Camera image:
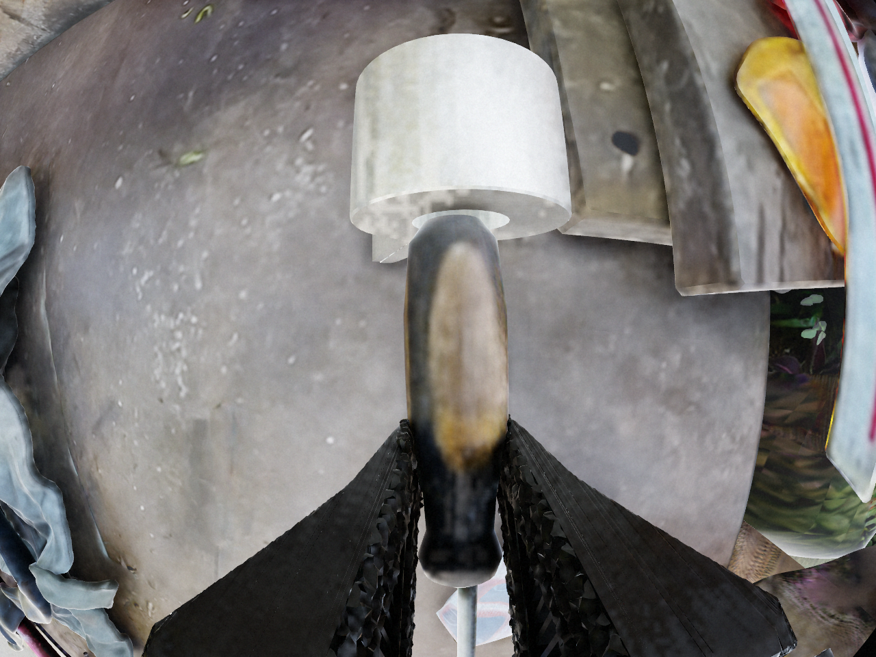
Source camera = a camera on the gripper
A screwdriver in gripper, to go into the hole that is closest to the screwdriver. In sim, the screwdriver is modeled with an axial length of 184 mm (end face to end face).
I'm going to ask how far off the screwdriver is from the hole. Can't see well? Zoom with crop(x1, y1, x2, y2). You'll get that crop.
crop(240, 147, 750, 657)
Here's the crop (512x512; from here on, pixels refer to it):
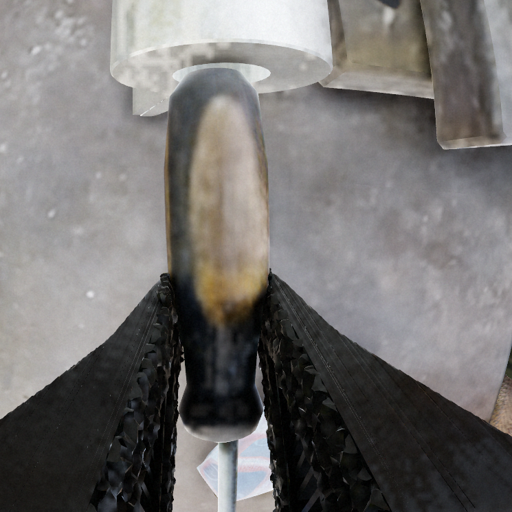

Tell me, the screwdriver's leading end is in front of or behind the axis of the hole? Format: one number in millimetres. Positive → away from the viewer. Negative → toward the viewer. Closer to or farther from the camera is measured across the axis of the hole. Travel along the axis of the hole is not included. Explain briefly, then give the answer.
Leading end at (213, 74), hole at (221, 75)
Gap along the axis ≈ 2.1 mm
Pushed straight in, it lands at (213, 65)
Its miss has a component of 9.9 px toward the viewer
Scale that way ≈ 0.95 px/mm
Offset = 9.9 / 0.95 = 10.4 mm
Answer: -10.4

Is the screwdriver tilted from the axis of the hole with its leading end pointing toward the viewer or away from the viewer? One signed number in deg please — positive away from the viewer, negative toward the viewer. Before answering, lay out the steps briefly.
Leading end at (213, 74)
50 mm back along its center line: (218, 286)
If it were straight, that would be at (216, 280)
The difference has a component of 6.4 px toward the viewer
At about 1.19 px/mm, that's 6.4 / 1.19 = 5.4 mm
Its rear end leans asin(5.4 / 50) = 6° that way, so its leading end points away from the viewer
Answer: 6

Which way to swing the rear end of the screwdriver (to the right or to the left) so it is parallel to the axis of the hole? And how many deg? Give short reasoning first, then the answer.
Leading end at (213, 74)
50 mm back along its center line: (218, 286)
If it were straight, that would be at (216, 280)
The difference has a component of 2.4 px to the right
At about 4.22 px/mm, that's 2.4 / 4.22 = 0.6 mm
Its rear end leans asin(0.6 / 50) = 1° that way, so its leading end points to the left
Answer: 1° left
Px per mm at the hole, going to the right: 3.7
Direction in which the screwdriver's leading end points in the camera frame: [-0.02, -1.00, 0.07]
